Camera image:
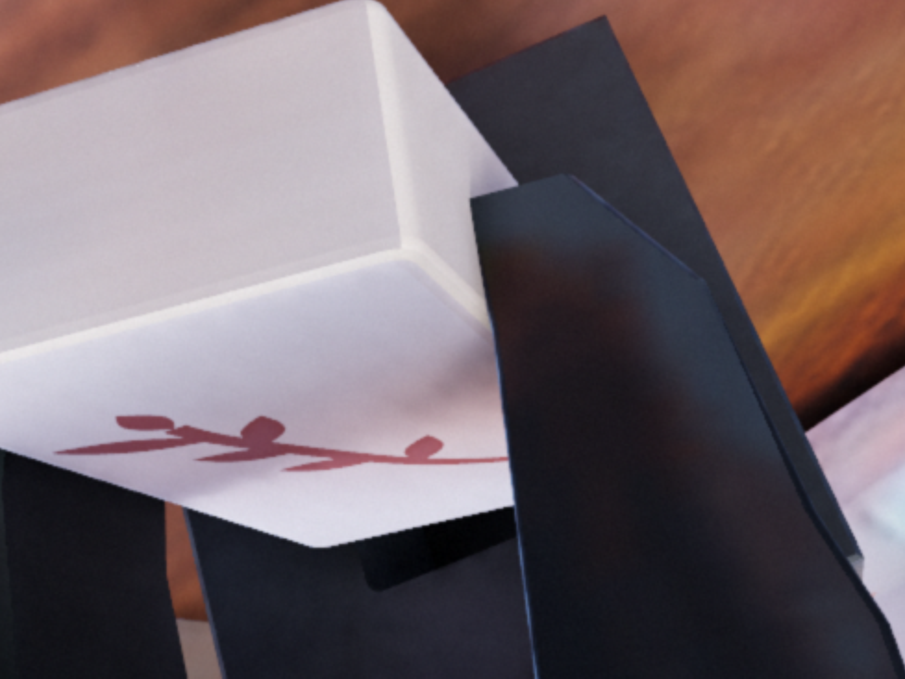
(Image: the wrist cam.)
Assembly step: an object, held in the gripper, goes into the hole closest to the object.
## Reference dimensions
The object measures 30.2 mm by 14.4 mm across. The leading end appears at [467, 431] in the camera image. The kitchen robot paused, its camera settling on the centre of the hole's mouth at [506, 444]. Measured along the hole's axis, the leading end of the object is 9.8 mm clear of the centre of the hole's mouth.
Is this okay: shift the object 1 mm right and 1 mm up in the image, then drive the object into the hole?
No. Tilt the object's rear end 4° right and 4° up in the image, pivoting on its leading end. Twist it 11° counterclockwise, as seen from its rear end. Then make that move, and slide it straight in.
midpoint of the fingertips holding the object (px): [320, 316]
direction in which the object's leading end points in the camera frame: [0.29, 0.37, 0.88]
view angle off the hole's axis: 19°
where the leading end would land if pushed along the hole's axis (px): [491, 459]
